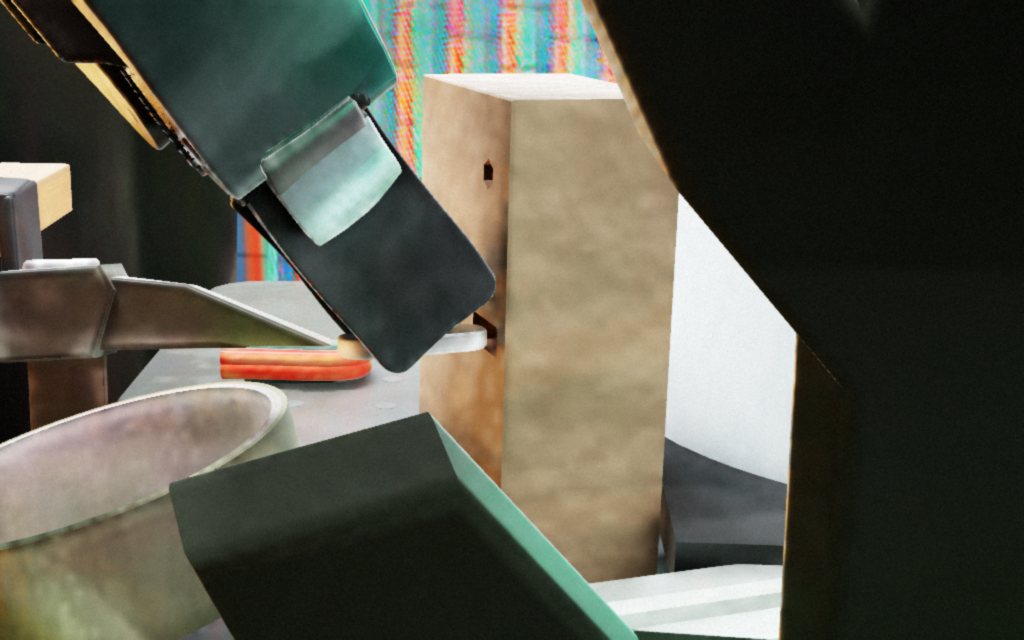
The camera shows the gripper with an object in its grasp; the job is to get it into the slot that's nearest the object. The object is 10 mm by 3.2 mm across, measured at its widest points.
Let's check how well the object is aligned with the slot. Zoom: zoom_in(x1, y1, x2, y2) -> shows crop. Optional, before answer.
zoom_in(300, 190, 560, 450)
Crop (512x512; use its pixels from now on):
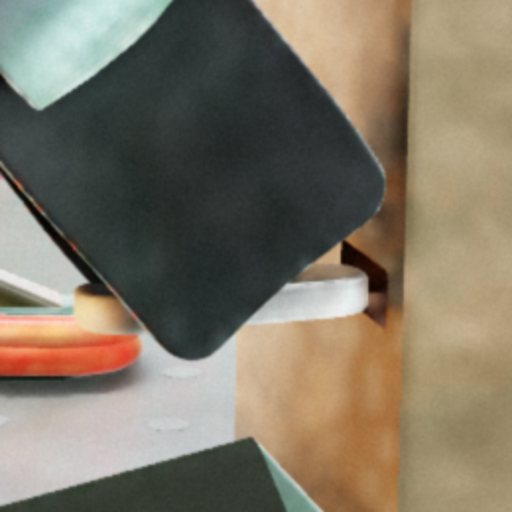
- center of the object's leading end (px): [361, 286]
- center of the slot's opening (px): [363, 283]
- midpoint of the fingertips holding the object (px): [265, 257]
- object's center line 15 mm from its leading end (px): [185, 301]
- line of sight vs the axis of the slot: 71°
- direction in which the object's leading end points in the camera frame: [0.94, -0.08, 0.34]
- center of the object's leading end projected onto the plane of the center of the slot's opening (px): [383, 284]
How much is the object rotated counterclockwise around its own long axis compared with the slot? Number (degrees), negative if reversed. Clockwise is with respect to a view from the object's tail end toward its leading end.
7
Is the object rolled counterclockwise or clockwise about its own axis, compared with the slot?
counterclockwise
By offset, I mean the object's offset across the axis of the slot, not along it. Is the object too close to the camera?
Yes.
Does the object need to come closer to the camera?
No.
